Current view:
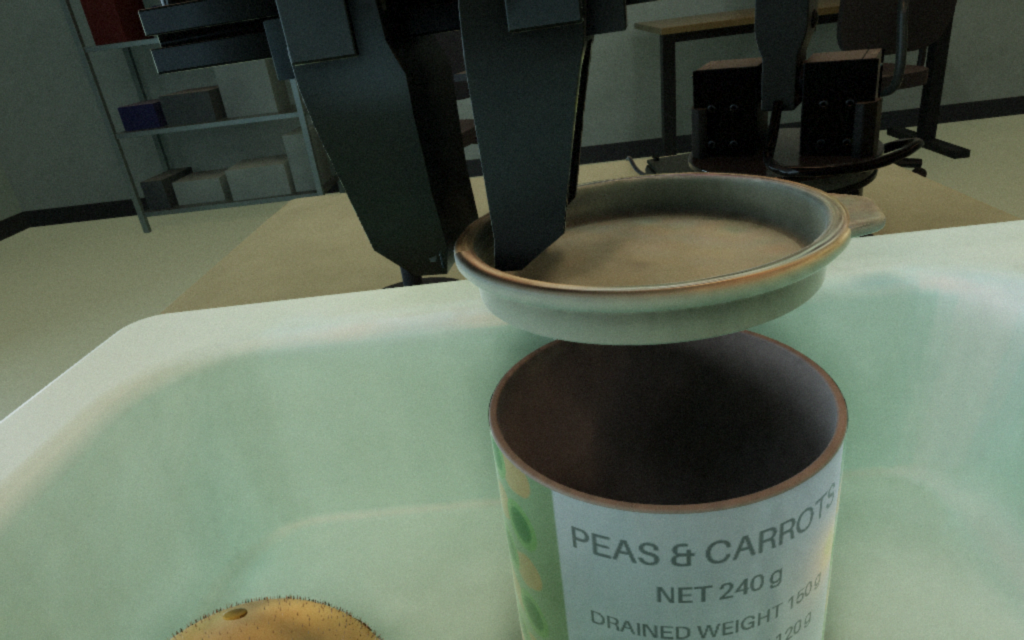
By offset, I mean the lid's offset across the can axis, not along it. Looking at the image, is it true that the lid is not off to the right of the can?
Yes
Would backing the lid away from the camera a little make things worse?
Yes
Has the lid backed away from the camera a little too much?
Yes
